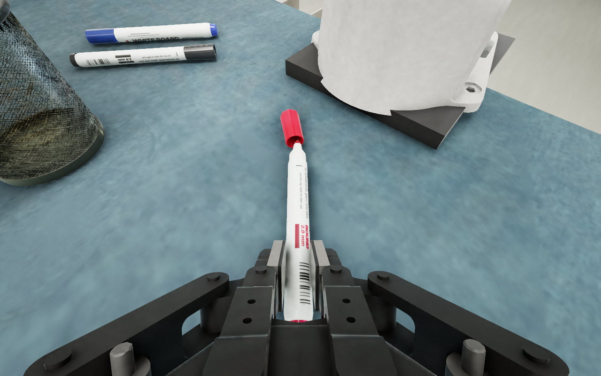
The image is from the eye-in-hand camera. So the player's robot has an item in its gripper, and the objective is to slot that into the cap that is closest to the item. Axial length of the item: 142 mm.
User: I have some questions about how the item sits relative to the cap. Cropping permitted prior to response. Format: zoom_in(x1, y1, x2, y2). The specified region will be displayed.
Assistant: zoom_in(240, 100, 340, 200)
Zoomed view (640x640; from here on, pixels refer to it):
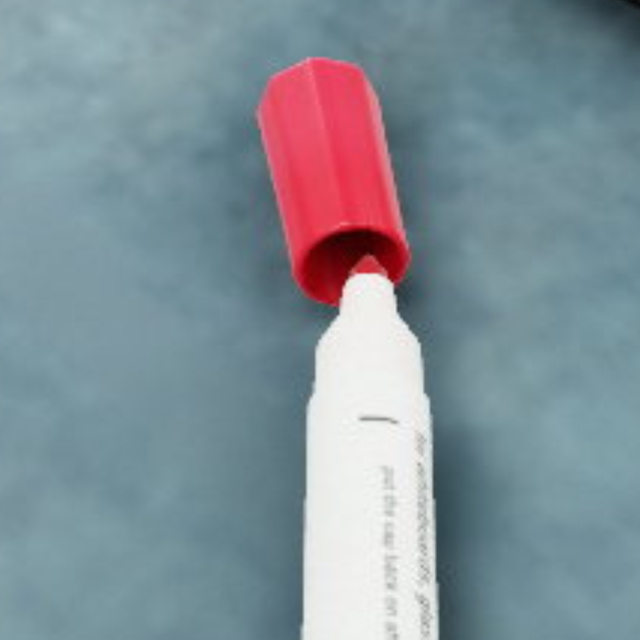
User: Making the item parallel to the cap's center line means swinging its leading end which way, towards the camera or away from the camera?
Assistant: towards
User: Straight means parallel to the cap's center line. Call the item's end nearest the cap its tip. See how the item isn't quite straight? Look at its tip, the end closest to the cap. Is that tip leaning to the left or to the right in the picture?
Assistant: Right
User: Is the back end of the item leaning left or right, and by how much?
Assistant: Left, 8°
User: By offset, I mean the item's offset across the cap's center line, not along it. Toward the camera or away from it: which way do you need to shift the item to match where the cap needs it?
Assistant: Away
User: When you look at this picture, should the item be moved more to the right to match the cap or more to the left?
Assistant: left
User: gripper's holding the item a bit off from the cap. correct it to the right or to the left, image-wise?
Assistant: to the left
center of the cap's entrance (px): [352, 266]
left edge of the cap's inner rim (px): [301, 277]
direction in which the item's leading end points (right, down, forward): [-0.01, -0.80, 0.61]
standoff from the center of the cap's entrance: 1 mm
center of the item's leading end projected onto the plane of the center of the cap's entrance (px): [366, 251]
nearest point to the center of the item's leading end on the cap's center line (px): [353, 274]
